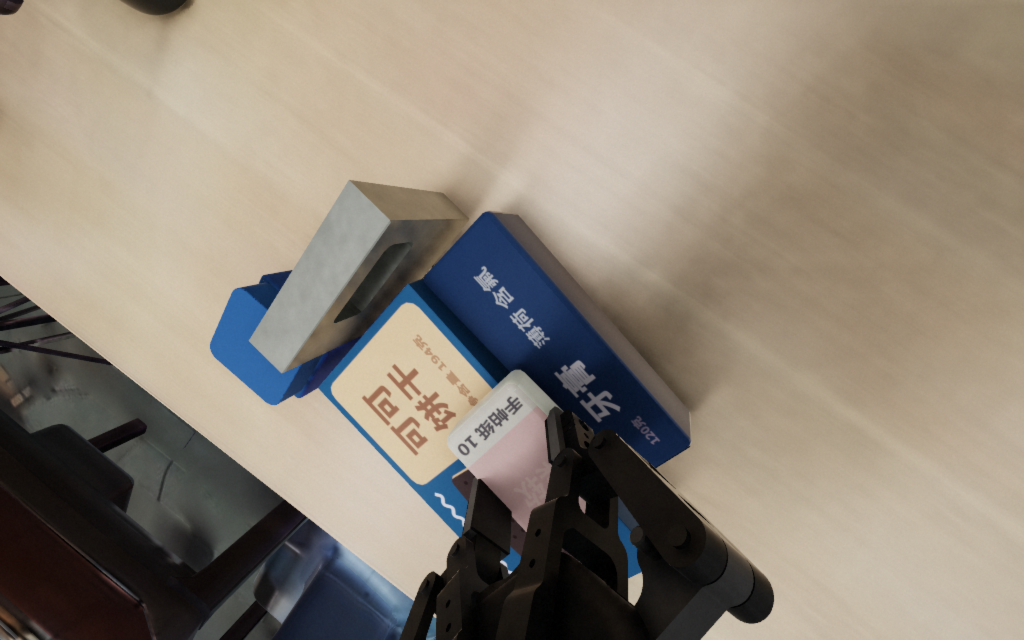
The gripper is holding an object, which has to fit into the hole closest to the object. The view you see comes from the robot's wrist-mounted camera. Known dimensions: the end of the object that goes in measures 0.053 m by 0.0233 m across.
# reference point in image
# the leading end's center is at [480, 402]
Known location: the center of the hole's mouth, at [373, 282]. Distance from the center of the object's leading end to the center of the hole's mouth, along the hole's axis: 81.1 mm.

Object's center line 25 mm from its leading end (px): [514, 436]
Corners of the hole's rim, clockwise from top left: [389, 244], [416, 241], [361, 313], [330, 325]
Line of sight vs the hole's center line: 72.1°
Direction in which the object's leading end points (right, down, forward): [-0.70, -0.71, -0.01]
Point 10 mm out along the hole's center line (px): [388, 296]
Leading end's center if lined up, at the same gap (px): [489, 395]
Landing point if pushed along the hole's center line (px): [369, 293]
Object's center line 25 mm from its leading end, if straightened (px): [514, 436]
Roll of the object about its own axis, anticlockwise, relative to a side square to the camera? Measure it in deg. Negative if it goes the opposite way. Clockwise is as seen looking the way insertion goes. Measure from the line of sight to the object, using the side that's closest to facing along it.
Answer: 26.4
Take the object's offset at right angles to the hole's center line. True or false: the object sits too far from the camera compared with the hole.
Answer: True
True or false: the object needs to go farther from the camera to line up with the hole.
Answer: False
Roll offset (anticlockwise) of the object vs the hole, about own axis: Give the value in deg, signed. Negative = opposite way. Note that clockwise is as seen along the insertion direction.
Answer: -6.9
